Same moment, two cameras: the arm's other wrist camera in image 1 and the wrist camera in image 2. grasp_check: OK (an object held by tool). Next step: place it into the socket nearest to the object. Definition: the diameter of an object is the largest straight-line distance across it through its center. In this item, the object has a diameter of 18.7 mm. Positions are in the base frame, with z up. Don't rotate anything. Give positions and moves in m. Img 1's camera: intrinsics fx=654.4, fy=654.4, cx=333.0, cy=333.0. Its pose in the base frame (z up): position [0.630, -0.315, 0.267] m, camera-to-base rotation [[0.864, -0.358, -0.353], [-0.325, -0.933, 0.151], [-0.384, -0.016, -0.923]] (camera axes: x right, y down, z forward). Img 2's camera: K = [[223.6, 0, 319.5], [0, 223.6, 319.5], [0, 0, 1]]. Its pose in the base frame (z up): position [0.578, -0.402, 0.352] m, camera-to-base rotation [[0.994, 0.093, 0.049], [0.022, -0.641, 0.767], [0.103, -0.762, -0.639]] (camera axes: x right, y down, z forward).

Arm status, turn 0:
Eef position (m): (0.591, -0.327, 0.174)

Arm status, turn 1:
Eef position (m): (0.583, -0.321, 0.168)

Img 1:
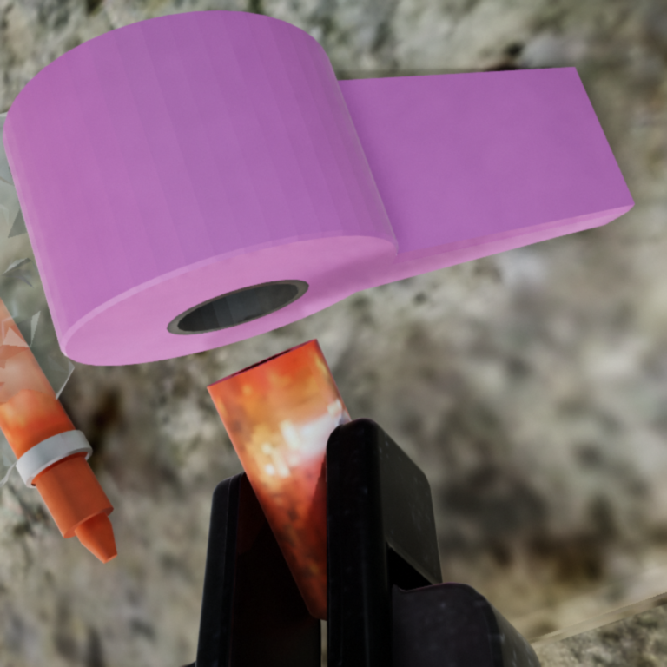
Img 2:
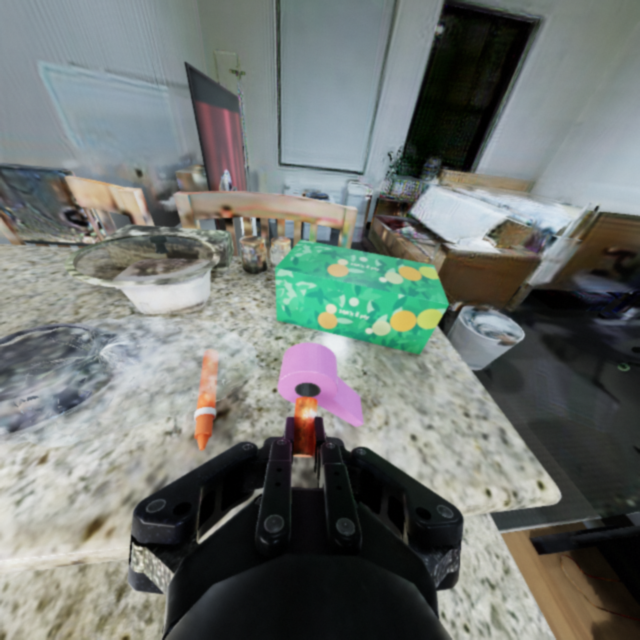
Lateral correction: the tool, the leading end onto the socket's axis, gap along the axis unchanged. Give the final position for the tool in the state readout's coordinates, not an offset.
(0.583, -0.321, 0.170)
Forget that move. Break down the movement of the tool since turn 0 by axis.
(-0.008, 0.006, -0.006)
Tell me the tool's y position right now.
-0.321
